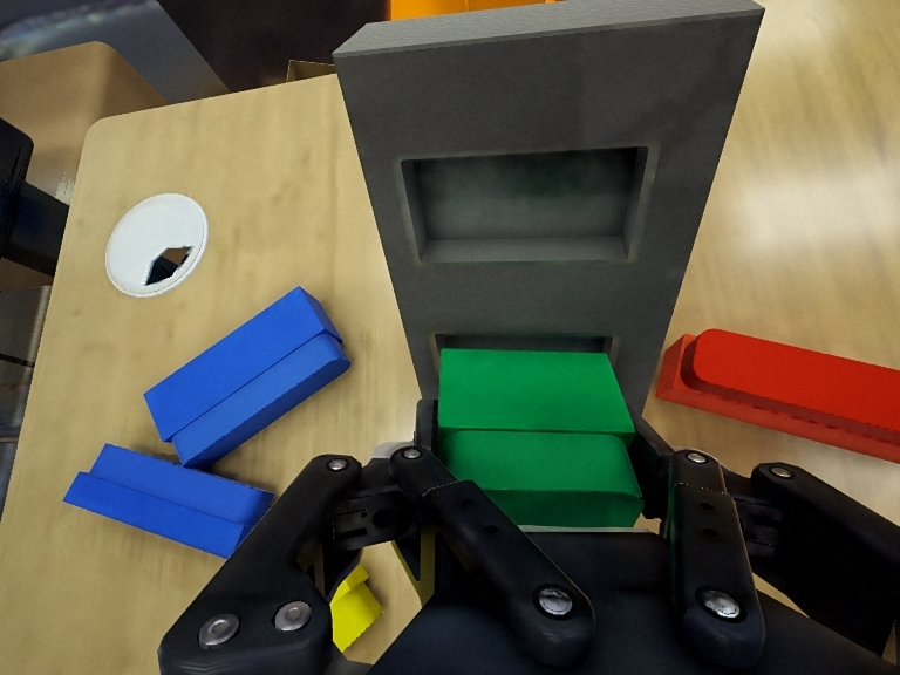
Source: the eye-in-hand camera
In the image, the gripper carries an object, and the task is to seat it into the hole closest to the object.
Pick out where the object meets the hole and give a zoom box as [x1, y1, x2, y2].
[290, 230, 660, 600]
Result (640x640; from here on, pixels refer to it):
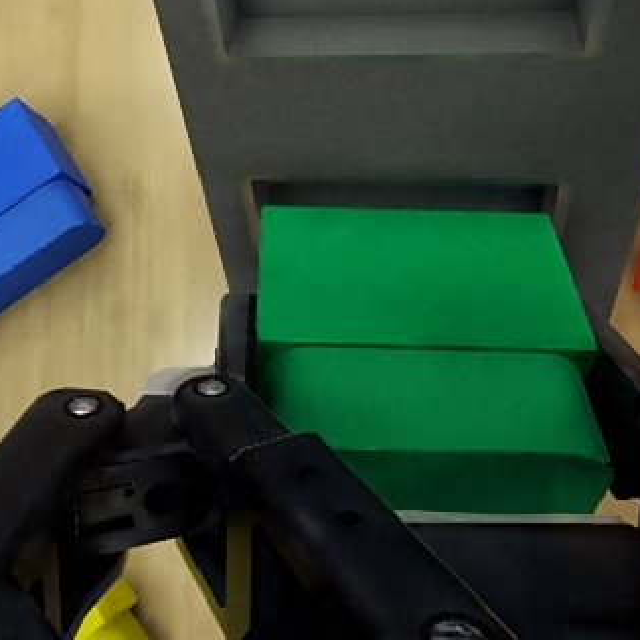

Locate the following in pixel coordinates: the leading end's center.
(397,259)

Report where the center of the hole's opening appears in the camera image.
(400,235)

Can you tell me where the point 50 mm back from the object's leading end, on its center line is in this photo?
(425,453)

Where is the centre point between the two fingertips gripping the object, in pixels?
(401,333)

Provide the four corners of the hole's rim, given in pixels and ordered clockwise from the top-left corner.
(250,179), (559,184), (540,287), (269,277)

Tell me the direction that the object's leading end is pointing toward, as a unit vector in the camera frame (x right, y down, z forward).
[0.02, -0.63, 0.77]

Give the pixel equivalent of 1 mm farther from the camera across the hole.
2.8

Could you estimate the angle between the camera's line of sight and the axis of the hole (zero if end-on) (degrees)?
49 degrees

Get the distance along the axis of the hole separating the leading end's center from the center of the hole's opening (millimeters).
7.1 mm

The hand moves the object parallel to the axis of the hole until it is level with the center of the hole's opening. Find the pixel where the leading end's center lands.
(398,236)

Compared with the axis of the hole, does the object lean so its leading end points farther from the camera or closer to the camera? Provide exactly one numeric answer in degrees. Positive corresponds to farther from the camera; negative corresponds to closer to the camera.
6

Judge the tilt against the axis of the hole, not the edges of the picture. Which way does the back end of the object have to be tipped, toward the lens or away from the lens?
Away from the lens

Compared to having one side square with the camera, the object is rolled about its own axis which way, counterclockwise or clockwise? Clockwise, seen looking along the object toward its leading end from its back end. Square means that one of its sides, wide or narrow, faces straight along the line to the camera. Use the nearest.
Clockwise

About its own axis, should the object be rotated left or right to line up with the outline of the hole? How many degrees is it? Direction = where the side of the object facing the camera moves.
Left, 8 degrees

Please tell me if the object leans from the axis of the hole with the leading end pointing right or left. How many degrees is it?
Left, 8 degrees

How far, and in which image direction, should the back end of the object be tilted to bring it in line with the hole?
8° to the left

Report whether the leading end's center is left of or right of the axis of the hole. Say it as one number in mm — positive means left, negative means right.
0.4
